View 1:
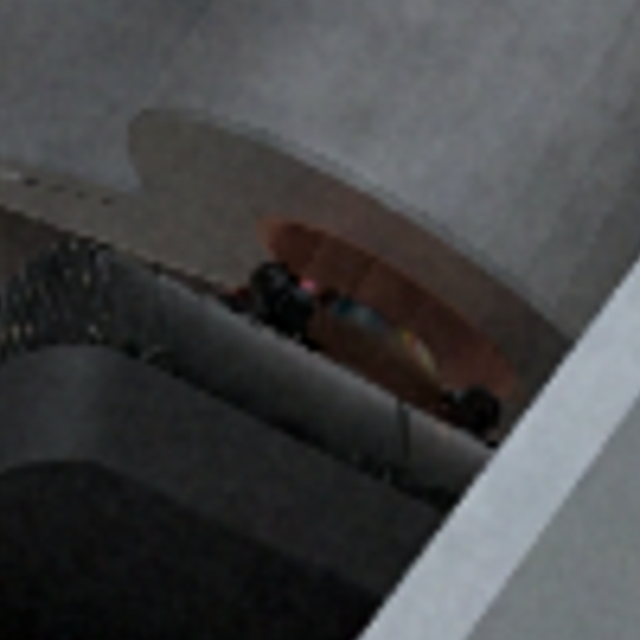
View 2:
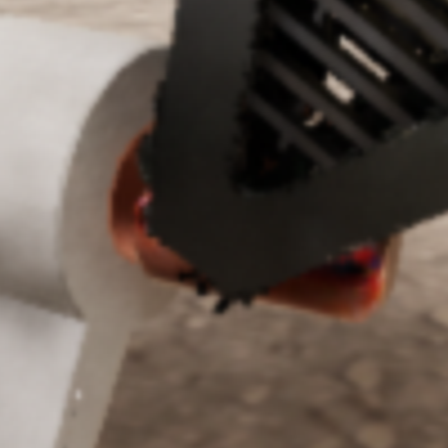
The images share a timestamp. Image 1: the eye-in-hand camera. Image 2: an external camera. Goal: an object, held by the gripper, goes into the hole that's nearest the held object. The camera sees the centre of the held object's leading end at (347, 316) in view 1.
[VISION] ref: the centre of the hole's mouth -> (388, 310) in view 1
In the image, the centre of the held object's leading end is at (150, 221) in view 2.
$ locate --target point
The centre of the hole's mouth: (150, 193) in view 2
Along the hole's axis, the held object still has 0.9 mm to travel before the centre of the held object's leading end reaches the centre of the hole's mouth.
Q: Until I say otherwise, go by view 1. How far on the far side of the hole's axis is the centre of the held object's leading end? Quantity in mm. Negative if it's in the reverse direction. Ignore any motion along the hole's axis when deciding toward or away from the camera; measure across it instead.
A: 3.1
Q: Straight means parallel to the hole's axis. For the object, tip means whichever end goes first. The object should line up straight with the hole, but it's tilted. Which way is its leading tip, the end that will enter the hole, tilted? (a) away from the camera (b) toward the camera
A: b
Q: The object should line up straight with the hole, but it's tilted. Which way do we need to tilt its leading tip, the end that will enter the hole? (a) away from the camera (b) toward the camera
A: a
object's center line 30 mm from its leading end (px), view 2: (367, 265)
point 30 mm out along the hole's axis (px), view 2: (356, 244)
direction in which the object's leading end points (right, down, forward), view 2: [-0.93, -0.20, 0.29]
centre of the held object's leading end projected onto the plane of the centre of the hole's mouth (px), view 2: (145, 219)
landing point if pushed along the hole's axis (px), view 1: (355, 304)
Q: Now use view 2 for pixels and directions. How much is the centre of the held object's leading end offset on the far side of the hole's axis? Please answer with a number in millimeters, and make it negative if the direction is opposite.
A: 0.3
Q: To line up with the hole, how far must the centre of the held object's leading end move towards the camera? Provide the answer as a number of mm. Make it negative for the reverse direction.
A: 0.3
